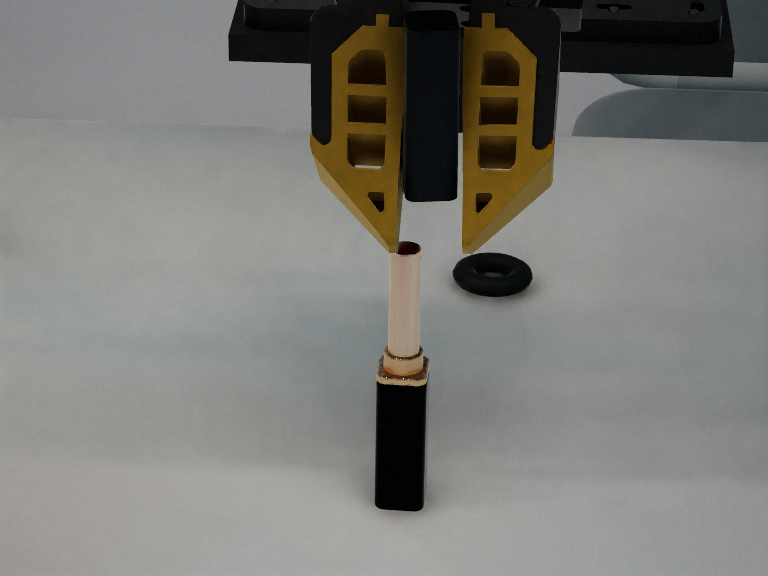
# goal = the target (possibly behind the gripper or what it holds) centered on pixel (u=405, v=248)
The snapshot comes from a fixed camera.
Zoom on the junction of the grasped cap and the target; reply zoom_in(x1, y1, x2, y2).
zoom_in(330, 90, 540, 300)
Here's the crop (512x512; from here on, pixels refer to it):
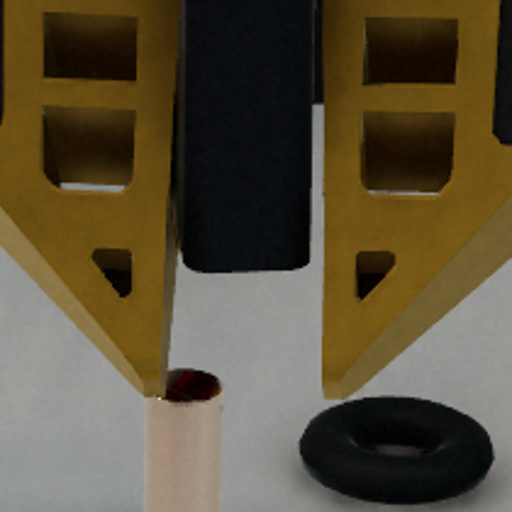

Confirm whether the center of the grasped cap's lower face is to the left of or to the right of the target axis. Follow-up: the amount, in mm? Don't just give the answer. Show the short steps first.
Bottom at (243, 243), target at (184, 385)
Gap along the axis ≈ 17.6 mm
Pushed straight on, it lands at (239, 379)
Its miss has a component of 55.2 px to the right
Scale that way ≈ 8.53 px/mm
Offset = 55.2 / 8.53 = 6.5 mm
Answer: Right, 6.5 mm

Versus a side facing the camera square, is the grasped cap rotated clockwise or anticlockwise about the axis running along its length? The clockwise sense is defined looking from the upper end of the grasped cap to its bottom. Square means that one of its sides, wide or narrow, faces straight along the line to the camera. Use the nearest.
Anticlockwise

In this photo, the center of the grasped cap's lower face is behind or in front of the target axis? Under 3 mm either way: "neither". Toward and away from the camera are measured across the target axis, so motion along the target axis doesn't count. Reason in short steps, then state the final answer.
Bottom at (243, 243), target at (184, 385)
Gap along the axis ≈ 17.6 mm
Pushed straight on, it lands at (239, 379)
Its miss has a component of 7.5 px away from the viewer
Scale that way ≈ 3.79 px/mm
Offset = 7.5 / 3.79 = 2.0 mm
Answer: neither

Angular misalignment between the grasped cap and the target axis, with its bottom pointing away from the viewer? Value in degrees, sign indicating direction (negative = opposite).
2

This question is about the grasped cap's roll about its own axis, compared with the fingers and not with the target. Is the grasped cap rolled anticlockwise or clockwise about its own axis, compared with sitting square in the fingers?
Anticlockwise

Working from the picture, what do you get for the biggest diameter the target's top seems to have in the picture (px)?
79 px

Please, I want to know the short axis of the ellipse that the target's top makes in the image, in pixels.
35 px

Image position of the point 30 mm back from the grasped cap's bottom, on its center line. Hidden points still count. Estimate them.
(245, 8)

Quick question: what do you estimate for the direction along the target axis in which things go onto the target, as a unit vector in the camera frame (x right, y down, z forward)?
[-0.01, 0.89, 0.46]

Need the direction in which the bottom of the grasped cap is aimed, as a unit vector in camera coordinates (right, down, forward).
[0.00, 0.87, 0.48]

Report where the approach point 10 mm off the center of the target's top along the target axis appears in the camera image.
(186, 308)

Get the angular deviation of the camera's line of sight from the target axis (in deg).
64°

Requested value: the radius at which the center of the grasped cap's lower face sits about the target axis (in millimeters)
6.8 mm
